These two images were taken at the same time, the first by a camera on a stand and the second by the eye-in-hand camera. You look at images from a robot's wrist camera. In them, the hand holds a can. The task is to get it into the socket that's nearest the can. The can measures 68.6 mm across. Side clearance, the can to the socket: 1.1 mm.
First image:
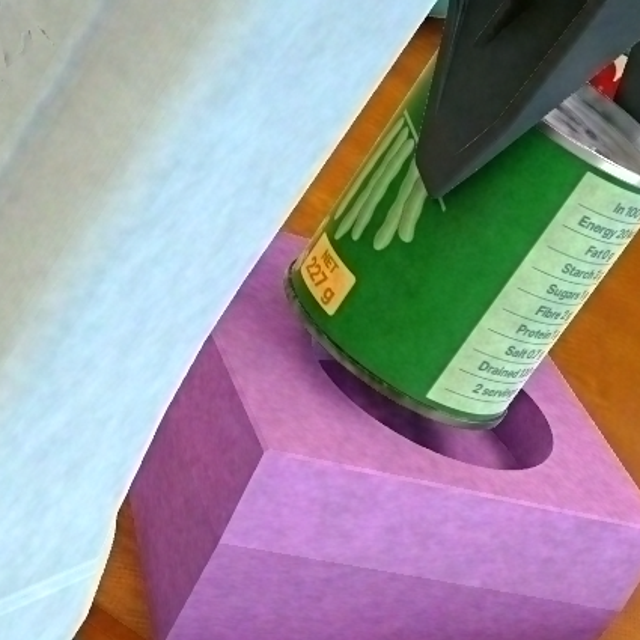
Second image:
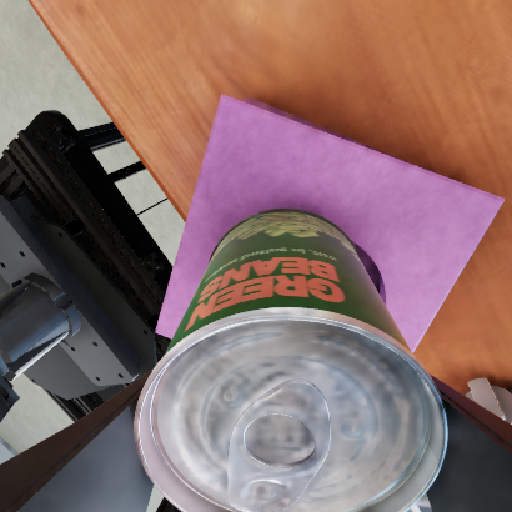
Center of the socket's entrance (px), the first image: [434, 387]
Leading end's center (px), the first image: [394, 345]
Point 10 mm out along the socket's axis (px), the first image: [451, 356]
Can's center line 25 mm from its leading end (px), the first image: [446, 270]
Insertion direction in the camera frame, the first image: [-0.44, 0.79, 0.41]
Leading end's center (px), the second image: [284, 283]
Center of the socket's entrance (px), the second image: [306, 301]
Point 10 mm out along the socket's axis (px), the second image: [305, 311]
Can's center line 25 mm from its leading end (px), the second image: [285, 314]
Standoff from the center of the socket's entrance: 6 mm
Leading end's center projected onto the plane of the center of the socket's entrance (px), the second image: [285, 278]
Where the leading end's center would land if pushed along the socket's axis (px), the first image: [385, 362]

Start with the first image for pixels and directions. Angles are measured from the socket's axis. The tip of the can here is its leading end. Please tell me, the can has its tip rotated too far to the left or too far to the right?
Too far to the left.

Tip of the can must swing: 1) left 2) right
2

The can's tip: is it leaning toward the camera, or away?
toward

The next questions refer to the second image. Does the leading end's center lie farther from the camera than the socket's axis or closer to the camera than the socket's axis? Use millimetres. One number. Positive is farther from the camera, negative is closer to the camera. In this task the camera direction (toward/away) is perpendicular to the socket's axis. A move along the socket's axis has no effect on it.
-10

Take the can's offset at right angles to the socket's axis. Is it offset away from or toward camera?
Toward

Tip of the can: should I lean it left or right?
Right.
